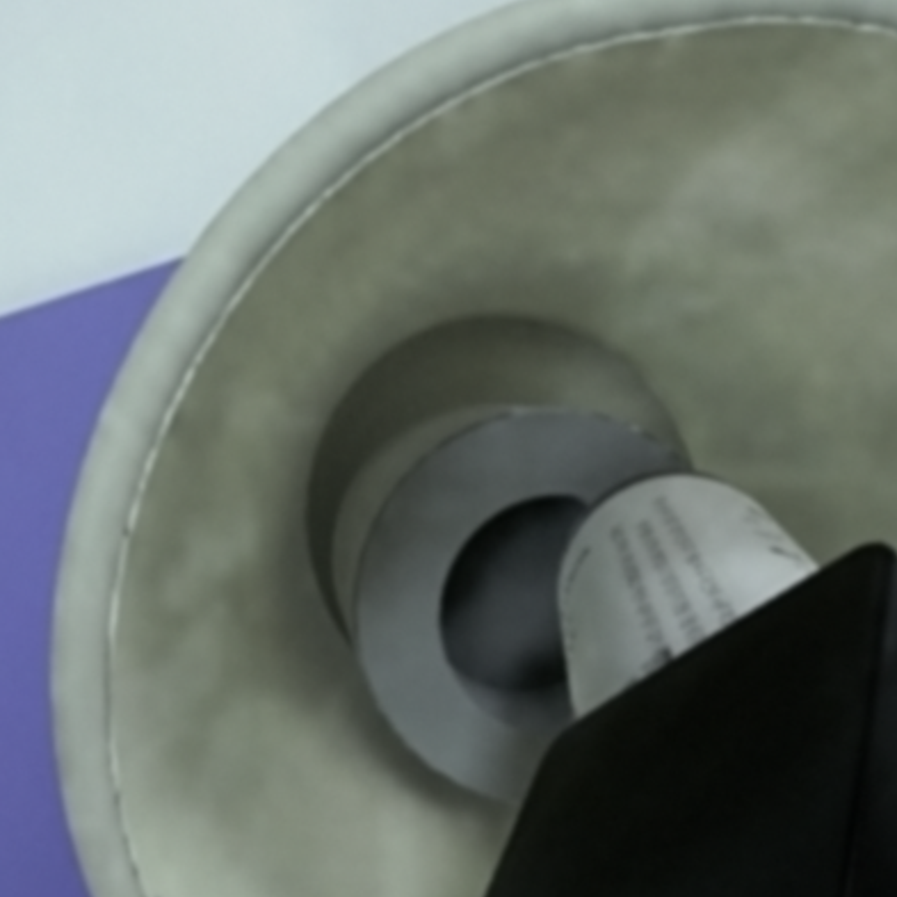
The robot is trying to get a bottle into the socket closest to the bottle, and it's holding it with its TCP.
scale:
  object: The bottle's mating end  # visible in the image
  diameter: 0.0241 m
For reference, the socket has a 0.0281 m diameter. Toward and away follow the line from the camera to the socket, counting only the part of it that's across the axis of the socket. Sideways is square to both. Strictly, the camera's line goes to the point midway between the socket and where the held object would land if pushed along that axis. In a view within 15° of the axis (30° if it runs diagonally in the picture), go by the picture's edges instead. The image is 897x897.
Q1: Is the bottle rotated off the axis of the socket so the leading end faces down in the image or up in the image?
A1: Up
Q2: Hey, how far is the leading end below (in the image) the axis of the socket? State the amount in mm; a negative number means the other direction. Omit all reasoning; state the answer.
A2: -9.7
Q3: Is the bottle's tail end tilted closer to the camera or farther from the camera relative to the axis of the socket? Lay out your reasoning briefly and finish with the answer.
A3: Leading end at [670, 581]
10 mm back along its center line: [684, 607]
If it were straight, that would be at [703, 596]
The difference has a component of 9.9 px closer to the camera
At about 9.59 px/mm, that's 9.9 / 9.59 = 1.0 mm
Its tail end leans asin(1.0 / 10) = 6° that way, so its leading end points farther from the camera
Answer: Closer
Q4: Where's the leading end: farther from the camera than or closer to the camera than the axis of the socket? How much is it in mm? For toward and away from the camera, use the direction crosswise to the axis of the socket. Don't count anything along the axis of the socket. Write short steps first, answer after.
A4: Leading end at [670, 581], socket at [562, 619]
Gap along the axis ≈ 14.6 mm
Pushed straight in, it lands at [630, 562]
Its miss has a component of 31.3 px farther from the camera
Scale that way ≈ 8.33 px/mm
Offset = 31.3 / 8.33 = 3.8 mm
Answer: Farther, 3.8 mm
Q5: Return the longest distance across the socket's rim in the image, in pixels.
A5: 242 px
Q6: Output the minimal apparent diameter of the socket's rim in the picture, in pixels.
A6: 234 px
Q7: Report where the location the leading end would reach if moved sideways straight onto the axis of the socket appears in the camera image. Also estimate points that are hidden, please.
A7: [594, 644]
